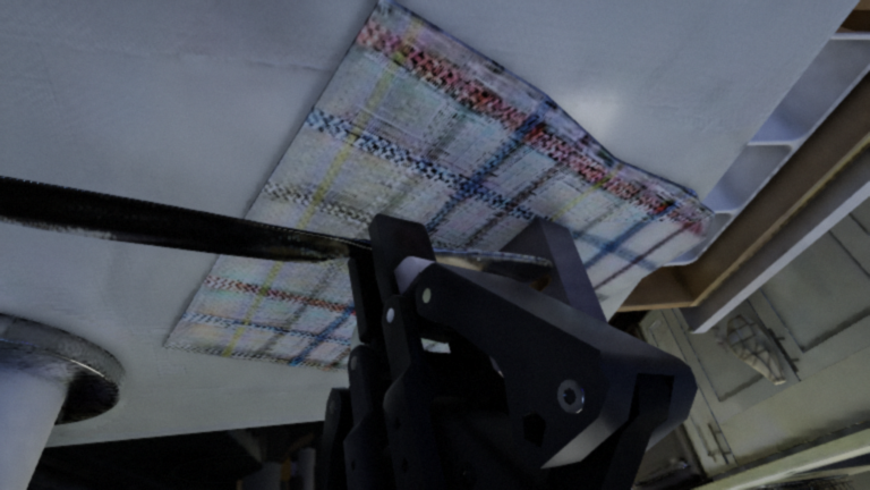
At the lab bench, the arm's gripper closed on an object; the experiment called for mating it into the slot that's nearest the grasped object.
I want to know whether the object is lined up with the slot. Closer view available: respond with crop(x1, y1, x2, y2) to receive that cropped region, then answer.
crop(410, 180, 620, 390)
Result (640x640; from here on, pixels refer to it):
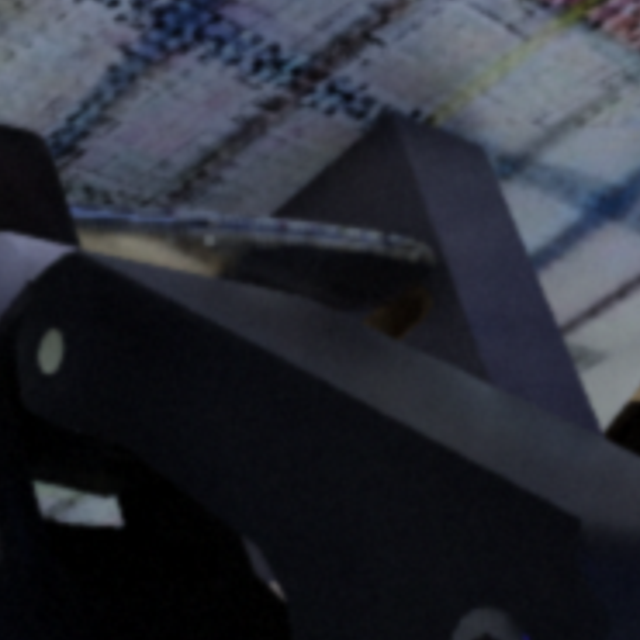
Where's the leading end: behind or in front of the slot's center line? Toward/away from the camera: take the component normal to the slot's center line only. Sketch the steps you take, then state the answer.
Leading end at (411, 281), slot at (379, 331)
Gap along the axis ≈ 1.9 mm
Pushed straight in, it lands at (418, 284)
Its miss has a component of 22.7 px toward the viewer
Scale that way ≈ 4.22 px/mm
Offset = 22.7 / 4.22 = 5.4 mm
=> in front
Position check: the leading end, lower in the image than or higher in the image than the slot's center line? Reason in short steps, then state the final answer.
Leading end at (411, 281), slot at (379, 331)
Gap along the axis ≈ 1.9 mm
Pushed straight in, it lands at (418, 284)
Its miss has a component of 56.5 px toward the top of the picture
Scale that way ≈ 5.83 px/mm
Offset = 56.5 / 5.83 = 9.7 mm
=> higher
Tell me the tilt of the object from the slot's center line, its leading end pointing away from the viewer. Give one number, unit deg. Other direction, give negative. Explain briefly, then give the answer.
Leading end at (411, 281)
50 mm back along its center line: (198, 249)
If it were straight, that would be at (179, 202)
The difference has a component of 28.4 px toward the viewer
At about 3.88 px/mm, that's 28.4 / 3.88 = 7.3 mm
Its back end leans asin(7.3 / 50) = 8° that way, so its leading end points away from the viewer
=> +8
